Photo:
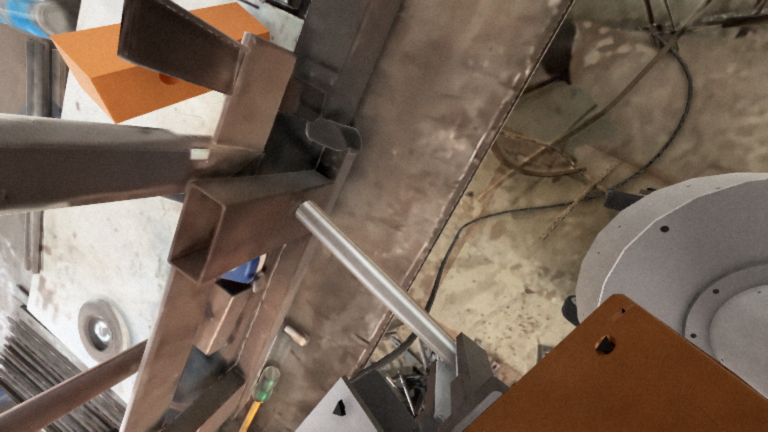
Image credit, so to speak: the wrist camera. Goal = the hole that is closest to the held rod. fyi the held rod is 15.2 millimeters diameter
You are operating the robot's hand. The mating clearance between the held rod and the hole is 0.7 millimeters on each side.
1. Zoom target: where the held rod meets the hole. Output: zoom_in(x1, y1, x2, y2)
zoom_in(120, 20, 390, 290)
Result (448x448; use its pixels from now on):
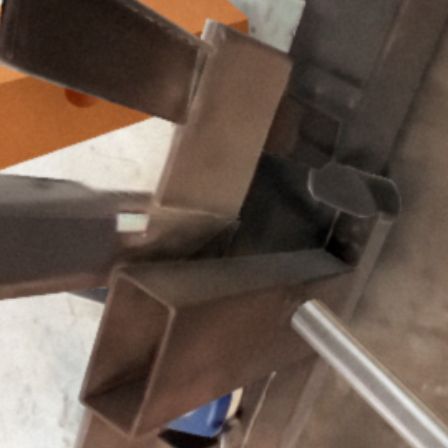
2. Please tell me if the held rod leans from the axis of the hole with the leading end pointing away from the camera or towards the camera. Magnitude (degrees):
11 degrees away
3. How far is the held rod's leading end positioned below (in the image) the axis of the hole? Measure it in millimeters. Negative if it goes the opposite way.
+2.5
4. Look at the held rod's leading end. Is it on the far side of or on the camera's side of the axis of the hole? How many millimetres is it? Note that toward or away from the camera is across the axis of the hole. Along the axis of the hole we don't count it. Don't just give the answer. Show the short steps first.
Leading end at (305, 312), hole at (85, 90)
Gap along the axis ≈ 140.1 mm
Pushed straight in, it lands at (89, 102)
Its miss has a component of 12.4 px away from the camera
Scale that way ≈ 2.12 px/mm
Offset = 12.4 / 2.12 = 5.8 mm
So: 5.8 mm to the far side
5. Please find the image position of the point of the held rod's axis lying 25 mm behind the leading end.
(345, 352)
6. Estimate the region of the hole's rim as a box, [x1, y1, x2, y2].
[65, 72, 104, 107]
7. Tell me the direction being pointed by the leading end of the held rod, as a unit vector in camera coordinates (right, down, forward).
[-0.71, -0.62, 0.33]
